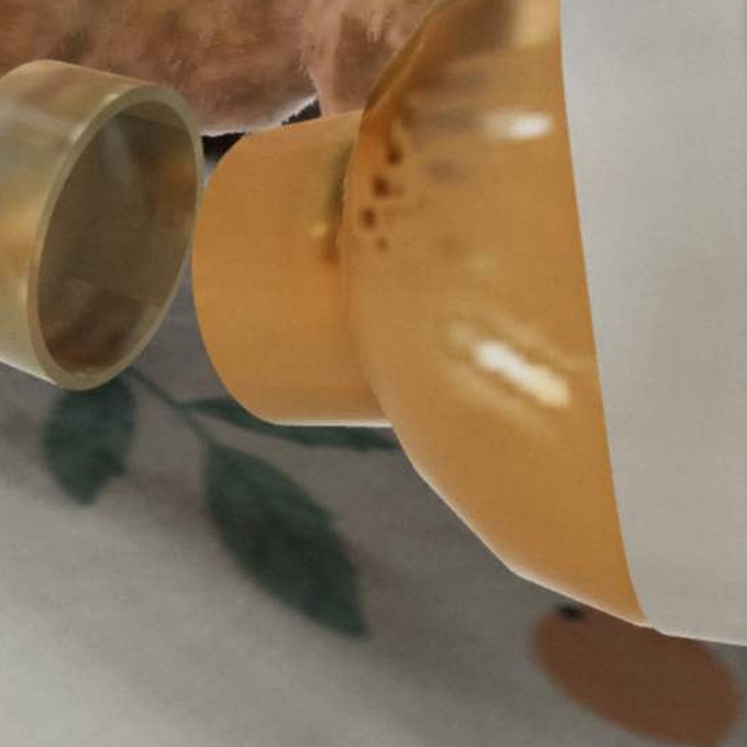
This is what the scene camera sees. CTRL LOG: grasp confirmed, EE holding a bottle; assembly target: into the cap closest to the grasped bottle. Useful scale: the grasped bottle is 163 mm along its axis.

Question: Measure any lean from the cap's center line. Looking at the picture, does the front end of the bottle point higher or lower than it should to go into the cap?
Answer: lower

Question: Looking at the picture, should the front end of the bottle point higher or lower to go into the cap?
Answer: higher

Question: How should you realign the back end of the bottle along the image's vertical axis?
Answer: Tilt it down

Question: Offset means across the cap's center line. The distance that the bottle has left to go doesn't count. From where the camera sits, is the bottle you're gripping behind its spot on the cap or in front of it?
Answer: Behind

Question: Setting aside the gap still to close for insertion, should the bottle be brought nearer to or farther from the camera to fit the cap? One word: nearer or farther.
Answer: nearer

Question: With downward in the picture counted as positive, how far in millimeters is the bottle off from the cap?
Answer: -2.0 mm

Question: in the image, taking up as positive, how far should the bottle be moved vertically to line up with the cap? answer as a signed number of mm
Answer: -2.0 mm

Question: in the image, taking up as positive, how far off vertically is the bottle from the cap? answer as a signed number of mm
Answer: +2.0 mm

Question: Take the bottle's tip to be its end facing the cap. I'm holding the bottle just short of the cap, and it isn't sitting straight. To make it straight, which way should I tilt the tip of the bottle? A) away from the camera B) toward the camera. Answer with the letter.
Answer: B

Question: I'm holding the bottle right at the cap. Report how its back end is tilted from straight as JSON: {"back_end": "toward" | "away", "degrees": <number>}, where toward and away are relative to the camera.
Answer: {"back_end": "toward", "degrees": 16}

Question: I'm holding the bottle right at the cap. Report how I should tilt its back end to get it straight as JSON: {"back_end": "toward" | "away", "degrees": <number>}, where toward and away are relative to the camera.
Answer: {"back_end": "away", "degrees": 16}
